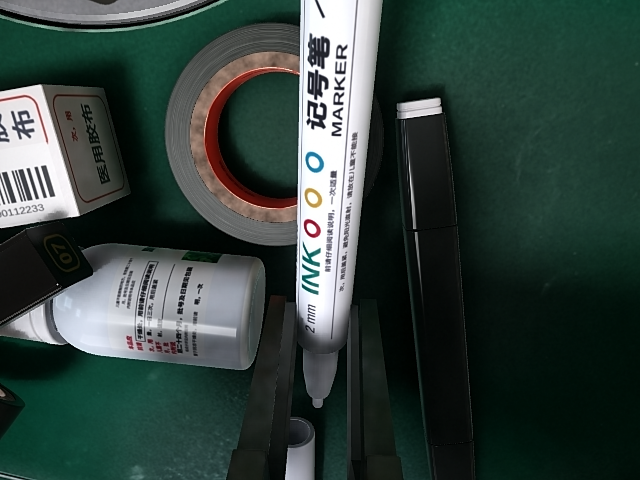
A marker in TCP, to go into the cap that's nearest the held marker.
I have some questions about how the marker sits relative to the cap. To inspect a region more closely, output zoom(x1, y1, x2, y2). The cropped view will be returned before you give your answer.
zoom(200, 270, 410, 480)
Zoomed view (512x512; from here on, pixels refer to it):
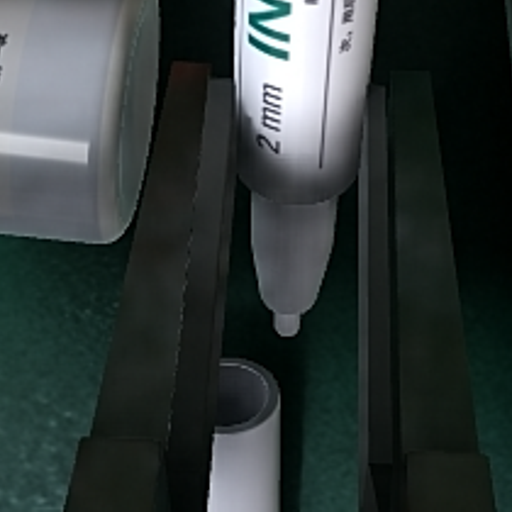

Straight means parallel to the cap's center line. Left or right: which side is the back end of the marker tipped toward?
Right

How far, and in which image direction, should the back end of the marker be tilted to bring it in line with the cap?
2° to the left

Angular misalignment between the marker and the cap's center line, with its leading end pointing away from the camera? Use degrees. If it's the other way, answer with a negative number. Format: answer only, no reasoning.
12

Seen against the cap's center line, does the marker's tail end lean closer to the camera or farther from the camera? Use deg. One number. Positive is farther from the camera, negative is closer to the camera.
-12

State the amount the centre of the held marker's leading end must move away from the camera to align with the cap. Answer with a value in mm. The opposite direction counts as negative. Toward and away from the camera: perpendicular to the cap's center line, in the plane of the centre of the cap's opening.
5.9

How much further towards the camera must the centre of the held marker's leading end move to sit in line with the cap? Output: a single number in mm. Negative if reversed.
-5.9

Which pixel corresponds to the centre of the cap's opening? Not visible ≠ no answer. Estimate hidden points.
(227, 394)

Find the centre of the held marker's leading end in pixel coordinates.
(286, 331)

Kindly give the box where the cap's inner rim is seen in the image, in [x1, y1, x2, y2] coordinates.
[187, 365, 266, 425]

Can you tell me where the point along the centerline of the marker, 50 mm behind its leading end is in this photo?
(303, 42)

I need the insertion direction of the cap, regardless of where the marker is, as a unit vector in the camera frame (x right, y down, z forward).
[0.00, 0.91, 0.41]

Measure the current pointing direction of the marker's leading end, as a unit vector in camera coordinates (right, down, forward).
[-0.04, 0.81, 0.59]

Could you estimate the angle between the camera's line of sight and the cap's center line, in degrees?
45 deg

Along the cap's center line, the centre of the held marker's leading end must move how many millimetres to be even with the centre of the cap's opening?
16.2 mm

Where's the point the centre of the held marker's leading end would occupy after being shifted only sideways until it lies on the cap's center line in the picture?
(224, 302)

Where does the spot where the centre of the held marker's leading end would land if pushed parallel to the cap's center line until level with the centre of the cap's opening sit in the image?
(287, 424)
